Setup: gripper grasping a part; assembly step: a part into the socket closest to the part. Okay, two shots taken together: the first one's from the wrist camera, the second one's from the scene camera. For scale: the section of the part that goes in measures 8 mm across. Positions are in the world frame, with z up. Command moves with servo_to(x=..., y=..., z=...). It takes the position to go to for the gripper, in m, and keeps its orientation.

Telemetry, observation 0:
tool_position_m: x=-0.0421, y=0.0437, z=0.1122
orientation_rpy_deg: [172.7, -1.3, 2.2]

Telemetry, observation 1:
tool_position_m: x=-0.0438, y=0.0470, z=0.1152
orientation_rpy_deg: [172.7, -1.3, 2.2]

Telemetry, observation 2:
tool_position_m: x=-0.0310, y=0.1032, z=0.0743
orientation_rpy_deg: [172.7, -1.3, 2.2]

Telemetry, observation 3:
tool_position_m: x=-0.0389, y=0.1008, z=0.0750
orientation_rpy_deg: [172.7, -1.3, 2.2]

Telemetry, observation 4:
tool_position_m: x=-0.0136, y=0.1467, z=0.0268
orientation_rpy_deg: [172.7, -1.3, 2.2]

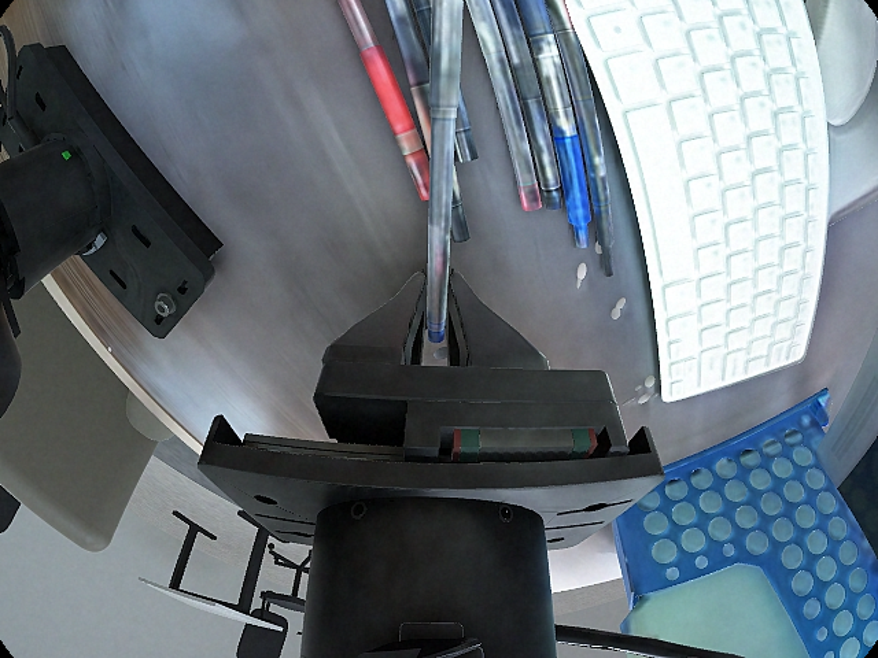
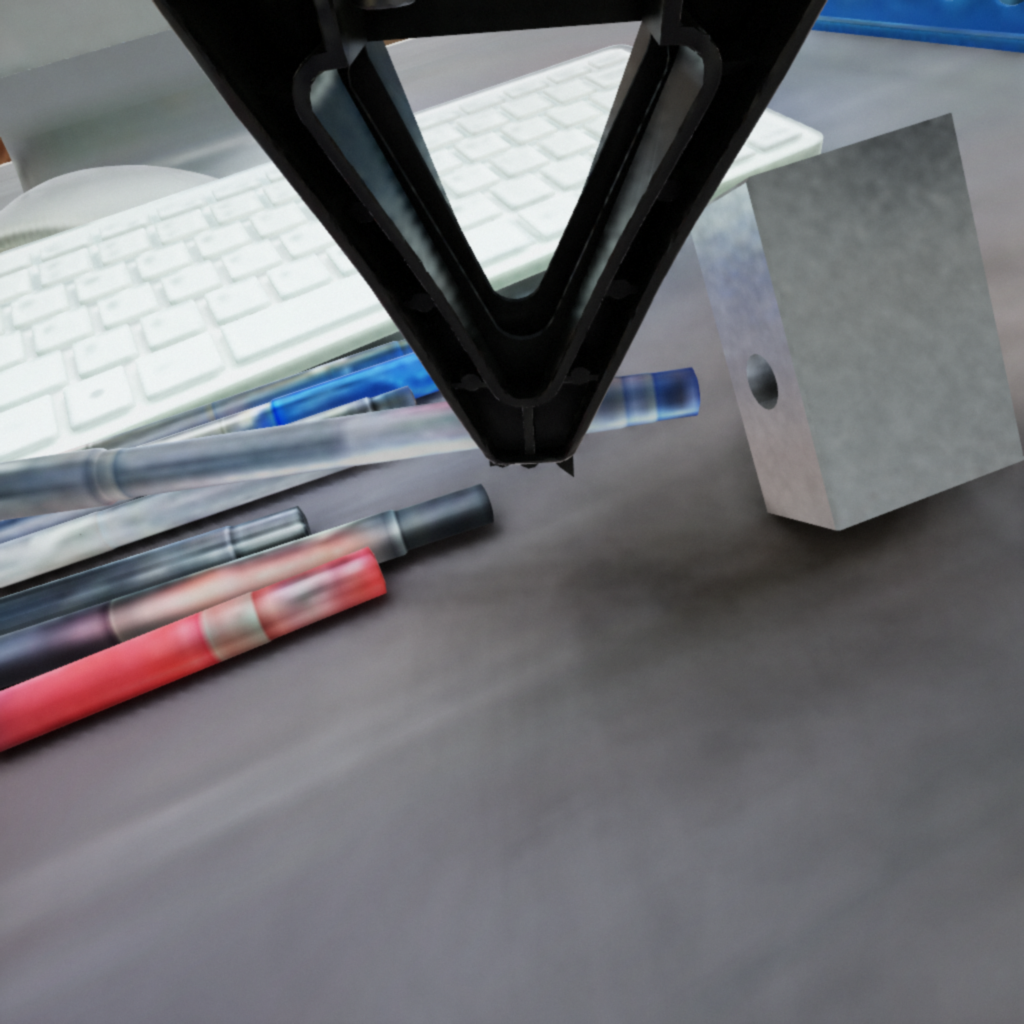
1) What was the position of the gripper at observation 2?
x=-0.0310, y=0.1032, z=0.0743

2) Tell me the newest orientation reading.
[172.7, -1.3, 2.2]
